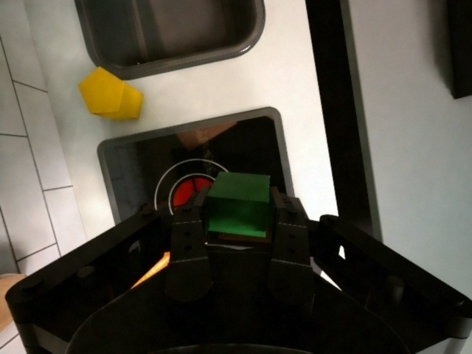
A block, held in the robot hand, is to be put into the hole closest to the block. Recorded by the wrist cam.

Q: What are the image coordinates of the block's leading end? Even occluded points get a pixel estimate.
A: (239, 216)
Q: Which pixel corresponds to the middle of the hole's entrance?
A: (252, 220)
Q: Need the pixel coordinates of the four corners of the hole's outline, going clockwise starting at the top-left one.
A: (226, 204), (275, 208), (283, 241), (222, 236)
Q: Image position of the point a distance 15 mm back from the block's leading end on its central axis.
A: (240, 198)
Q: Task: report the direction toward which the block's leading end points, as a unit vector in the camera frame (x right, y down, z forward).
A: [-0.02, 0.91, 0.42]
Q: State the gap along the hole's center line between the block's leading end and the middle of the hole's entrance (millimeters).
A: 5 mm
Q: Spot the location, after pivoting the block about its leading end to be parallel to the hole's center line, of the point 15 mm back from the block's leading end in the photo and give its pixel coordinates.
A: (241, 198)
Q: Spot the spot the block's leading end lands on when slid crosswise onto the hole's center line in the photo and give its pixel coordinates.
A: (252, 215)
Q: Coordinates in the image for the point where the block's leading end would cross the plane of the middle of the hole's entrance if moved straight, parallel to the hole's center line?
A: (239, 222)
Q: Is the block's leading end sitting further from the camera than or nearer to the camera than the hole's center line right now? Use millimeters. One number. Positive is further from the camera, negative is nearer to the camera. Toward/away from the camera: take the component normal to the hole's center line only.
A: -4
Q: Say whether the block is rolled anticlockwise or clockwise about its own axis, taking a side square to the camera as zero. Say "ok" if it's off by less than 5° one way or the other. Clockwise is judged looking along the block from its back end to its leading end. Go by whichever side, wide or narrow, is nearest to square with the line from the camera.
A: Clockwise
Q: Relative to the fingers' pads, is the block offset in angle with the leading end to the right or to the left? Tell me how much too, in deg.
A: 0°
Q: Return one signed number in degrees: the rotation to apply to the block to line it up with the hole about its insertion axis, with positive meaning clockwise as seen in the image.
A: -7
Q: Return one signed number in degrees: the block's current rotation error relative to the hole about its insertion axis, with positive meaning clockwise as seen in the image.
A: 7
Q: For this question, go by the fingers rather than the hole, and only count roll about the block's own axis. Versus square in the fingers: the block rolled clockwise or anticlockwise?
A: Clockwise
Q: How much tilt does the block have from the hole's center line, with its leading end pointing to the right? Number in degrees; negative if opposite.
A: 3
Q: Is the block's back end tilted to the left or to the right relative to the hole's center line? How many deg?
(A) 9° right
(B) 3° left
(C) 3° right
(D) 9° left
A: B
